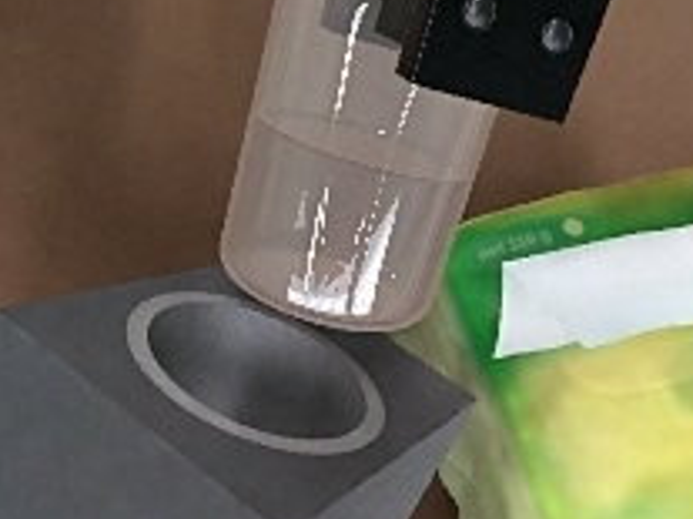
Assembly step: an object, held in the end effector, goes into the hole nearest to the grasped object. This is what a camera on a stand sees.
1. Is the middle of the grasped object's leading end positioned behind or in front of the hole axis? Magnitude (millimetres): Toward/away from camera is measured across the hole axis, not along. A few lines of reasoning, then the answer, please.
Leading end at [321, 291], hole at [261, 365]
Gap along the axis ≈ 16.6 mm
Pushed straight in, it lands at [282, 376]
Its miss has a component of 0.8 px toward the viewer
Scale that way ≈ 2.85 px/mm
Offset = 0.8 / 2.85 = 0.3 mm
=> 0.3 mm in front
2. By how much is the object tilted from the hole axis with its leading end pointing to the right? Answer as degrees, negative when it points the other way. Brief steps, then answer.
Leading end at [321, 291]
30 mm back along its center line: [375, 100]
If it were straight, that would be at [404, 113]
The difference has a component of 31.0 px to the left
At about 7.06 px/mm, that's 31.0 / 7.06 = 4.4 mm
Its rear end leans asin(4.4 / 30) = 8° that way, so its leading end points to the right
=> 8
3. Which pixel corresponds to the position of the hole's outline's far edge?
[282, 321]
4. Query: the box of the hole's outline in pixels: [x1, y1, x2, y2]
[146, 302, 367, 440]
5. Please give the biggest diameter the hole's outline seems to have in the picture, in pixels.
235
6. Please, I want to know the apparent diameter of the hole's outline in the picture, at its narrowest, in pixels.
110
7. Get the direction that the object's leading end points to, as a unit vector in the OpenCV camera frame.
[-0.28, 0.87, 0.41]
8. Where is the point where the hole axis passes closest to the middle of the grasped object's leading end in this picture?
[299, 280]
